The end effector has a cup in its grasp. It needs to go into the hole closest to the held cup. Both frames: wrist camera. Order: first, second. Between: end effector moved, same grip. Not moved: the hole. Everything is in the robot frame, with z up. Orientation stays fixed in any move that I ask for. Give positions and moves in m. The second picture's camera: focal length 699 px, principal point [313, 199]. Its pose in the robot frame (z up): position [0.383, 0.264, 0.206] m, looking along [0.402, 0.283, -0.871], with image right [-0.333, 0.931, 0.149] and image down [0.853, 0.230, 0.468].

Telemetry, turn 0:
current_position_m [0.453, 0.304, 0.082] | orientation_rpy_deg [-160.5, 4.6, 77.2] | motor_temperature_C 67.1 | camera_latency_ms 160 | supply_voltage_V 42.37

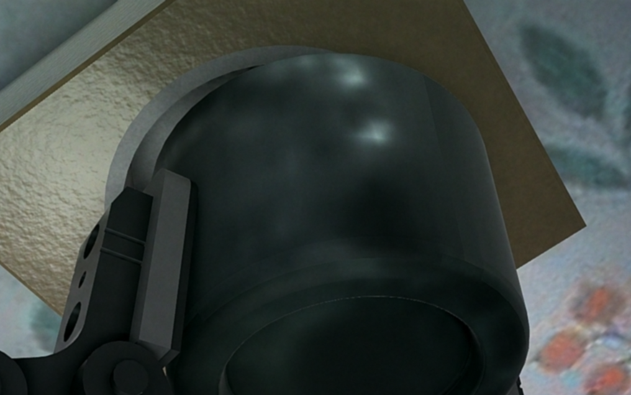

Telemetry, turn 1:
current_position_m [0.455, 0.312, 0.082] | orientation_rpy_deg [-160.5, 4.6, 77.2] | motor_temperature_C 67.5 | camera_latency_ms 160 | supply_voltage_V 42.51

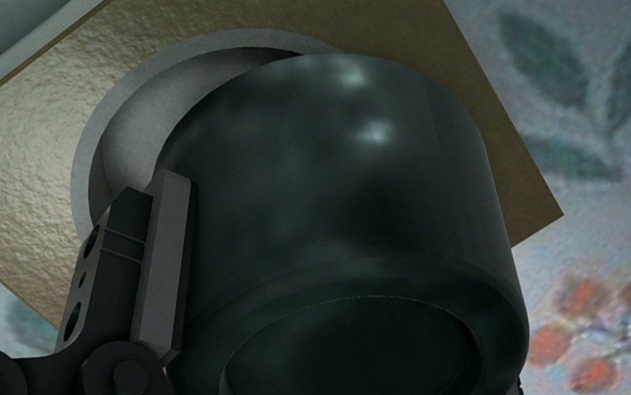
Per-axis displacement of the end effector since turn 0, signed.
[0.002, 0.008, 0.000]
